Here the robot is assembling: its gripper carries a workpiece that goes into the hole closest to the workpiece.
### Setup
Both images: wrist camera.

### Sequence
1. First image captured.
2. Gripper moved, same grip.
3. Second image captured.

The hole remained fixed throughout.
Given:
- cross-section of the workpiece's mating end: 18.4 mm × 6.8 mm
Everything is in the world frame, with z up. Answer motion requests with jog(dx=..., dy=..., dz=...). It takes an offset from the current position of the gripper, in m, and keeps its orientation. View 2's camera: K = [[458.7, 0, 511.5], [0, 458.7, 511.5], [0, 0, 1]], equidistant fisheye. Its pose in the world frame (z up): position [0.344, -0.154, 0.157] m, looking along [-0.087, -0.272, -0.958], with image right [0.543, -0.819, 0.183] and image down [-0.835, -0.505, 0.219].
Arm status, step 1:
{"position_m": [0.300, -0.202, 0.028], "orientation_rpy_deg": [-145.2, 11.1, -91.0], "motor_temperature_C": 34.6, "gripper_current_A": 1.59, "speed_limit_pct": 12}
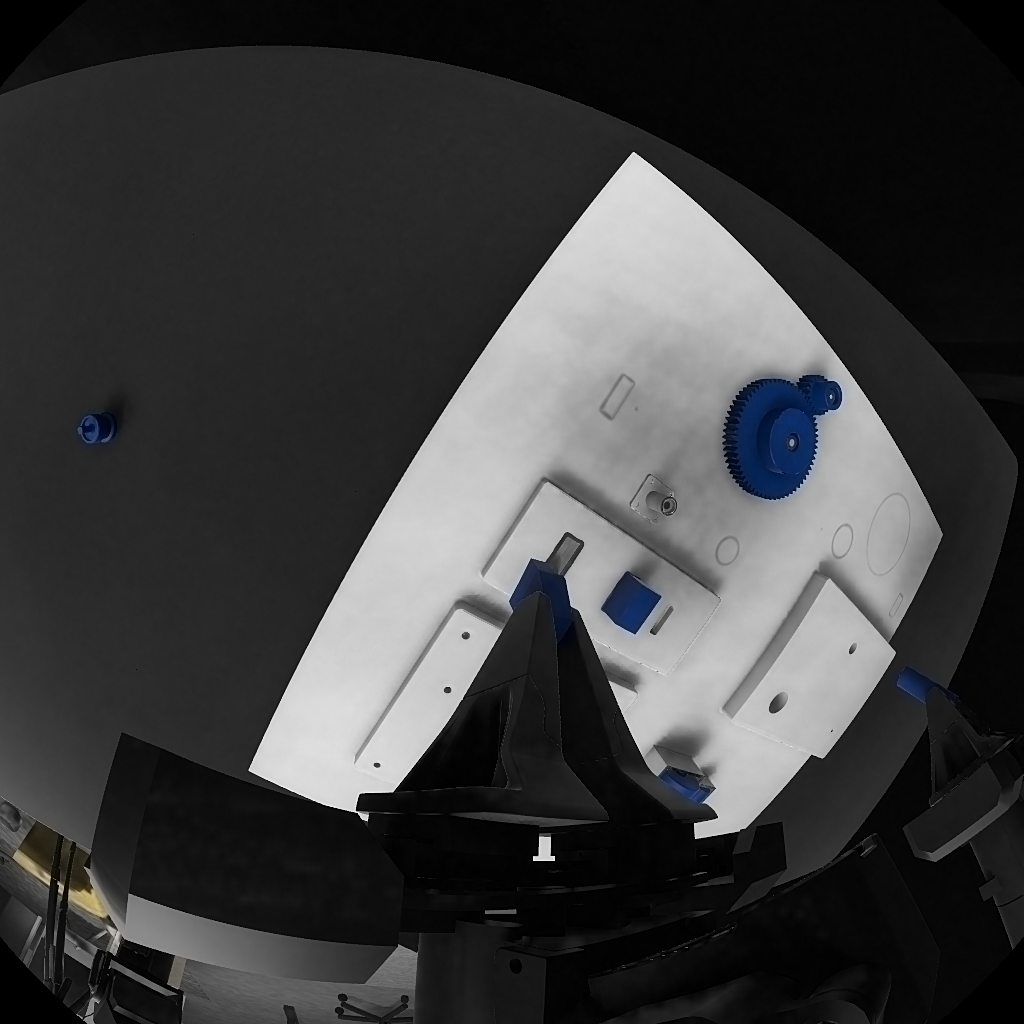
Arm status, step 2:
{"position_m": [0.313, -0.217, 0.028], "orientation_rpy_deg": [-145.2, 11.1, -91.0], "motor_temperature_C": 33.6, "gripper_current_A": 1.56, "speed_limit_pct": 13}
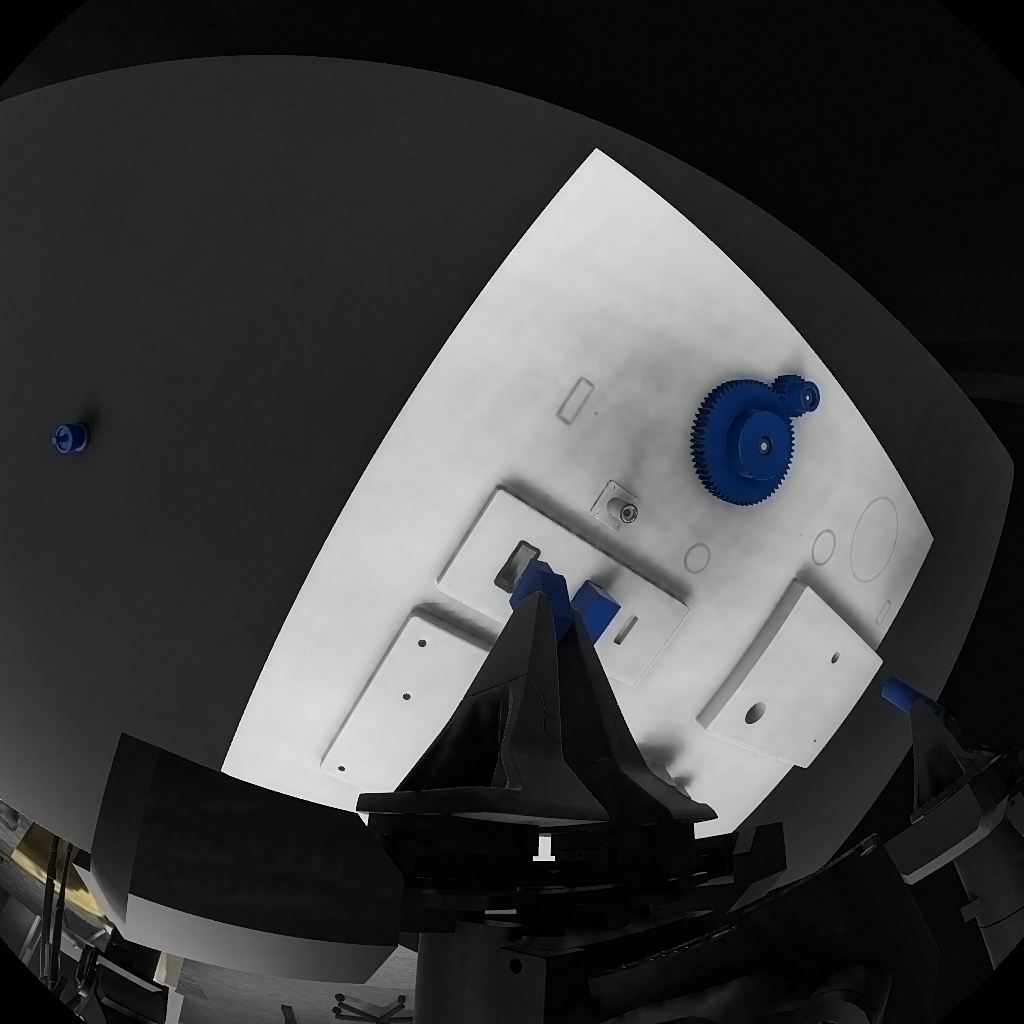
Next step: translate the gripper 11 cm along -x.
jog(dx=-0.110, dy=0.000, dz=0.000)
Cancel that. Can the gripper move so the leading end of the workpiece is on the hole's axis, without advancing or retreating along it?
jog(dx=-0.004, dy=-0.007, dz=0.000)
